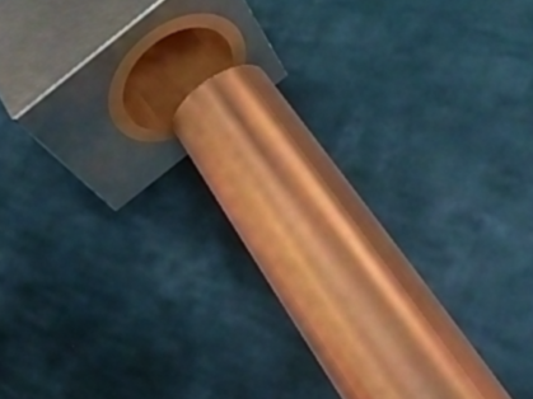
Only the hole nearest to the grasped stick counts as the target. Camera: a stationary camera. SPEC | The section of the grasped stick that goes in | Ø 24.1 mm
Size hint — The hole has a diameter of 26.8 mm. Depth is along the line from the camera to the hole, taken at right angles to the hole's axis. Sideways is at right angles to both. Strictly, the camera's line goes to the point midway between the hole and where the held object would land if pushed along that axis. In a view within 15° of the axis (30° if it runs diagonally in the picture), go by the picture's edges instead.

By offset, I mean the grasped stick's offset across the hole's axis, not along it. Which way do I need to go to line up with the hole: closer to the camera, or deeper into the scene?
Closer to the camera.

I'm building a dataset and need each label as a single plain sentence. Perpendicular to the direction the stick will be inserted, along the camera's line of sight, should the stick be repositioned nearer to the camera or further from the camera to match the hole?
It should be repositioned nearer to the camera.

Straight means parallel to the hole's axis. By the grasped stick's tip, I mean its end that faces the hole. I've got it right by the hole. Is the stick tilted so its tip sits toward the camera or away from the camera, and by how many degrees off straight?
Tip toward the camera, 15°

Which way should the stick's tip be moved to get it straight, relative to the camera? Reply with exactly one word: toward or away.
away

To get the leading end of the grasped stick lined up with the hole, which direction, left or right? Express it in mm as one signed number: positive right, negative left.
-4

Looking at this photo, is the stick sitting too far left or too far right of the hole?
It's sitting too far right.

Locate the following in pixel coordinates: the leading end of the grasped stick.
(217, 99)

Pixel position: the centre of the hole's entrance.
(179, 80)

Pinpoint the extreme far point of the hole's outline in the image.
(205, 110)

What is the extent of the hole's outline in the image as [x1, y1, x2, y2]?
[122, 27, 232, 130]

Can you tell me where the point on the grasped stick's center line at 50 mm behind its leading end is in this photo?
(352, 295)

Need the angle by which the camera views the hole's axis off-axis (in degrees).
48 degrees

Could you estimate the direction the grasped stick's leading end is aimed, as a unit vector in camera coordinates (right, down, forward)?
[-0.48, -0.76, 0.43]

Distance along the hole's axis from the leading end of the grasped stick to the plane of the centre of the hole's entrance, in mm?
5 mm

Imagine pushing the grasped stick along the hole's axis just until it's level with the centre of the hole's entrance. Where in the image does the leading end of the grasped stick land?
(206, 86)

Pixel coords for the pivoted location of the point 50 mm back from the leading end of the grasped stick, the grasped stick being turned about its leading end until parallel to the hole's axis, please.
(358, 263)
